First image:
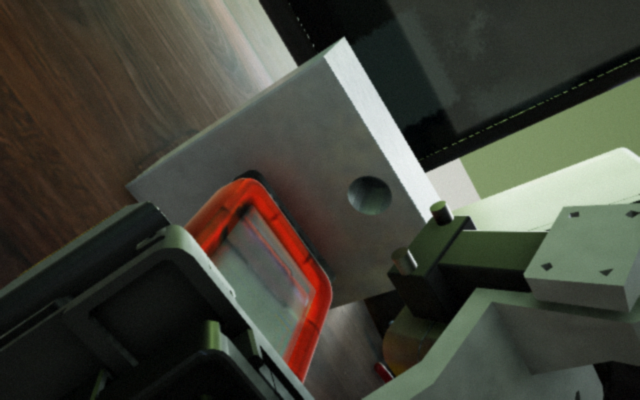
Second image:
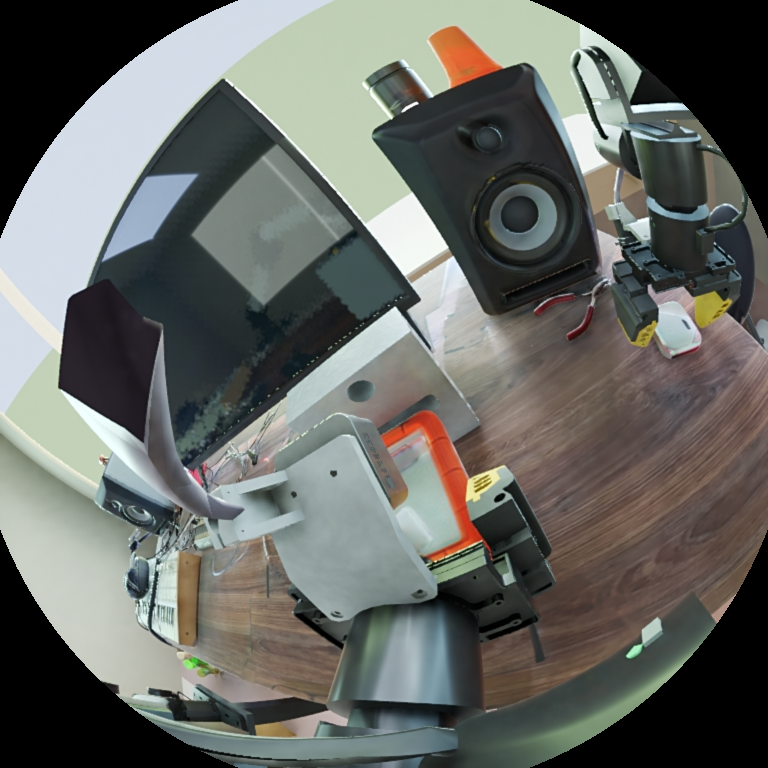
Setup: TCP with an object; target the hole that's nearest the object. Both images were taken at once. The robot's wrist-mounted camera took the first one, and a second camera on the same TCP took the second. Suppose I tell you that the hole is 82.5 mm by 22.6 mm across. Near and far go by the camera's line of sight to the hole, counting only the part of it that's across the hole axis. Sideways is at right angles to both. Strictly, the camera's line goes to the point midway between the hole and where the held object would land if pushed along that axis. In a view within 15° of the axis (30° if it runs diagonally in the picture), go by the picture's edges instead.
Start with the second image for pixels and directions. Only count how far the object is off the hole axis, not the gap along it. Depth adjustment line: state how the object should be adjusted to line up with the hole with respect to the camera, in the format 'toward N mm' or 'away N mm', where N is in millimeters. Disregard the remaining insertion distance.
away 6.4 mm
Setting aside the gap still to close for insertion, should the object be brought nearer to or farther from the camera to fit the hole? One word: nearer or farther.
farther
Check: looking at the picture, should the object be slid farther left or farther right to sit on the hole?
Farther right
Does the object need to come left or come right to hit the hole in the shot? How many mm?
Right, 7.5 mm
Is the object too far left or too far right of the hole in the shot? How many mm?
Left, 7.5 mm
